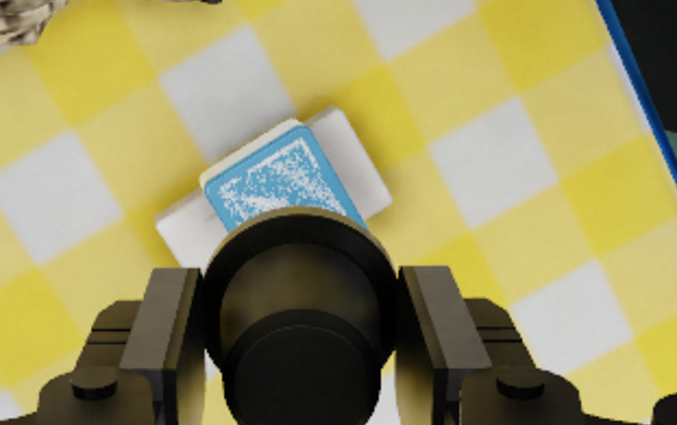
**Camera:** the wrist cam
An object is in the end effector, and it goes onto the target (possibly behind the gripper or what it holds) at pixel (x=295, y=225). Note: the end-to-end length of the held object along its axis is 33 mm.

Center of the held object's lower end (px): (299, 299)
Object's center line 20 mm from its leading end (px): (301, 348)
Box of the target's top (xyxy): [198, 119, 388, 325]
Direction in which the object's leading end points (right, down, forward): [0.05, -0.33, 0.94]
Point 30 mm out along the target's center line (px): (316, 250)
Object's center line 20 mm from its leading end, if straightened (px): (323, 338)
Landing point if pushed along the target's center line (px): (228, 187)

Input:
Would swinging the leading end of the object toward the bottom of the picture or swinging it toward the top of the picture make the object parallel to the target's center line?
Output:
Down

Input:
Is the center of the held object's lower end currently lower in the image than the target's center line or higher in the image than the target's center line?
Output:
Higher

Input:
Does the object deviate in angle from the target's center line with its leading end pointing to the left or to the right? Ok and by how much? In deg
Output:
9.0 deg right

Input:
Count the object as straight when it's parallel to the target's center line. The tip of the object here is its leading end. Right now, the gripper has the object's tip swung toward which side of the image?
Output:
Right
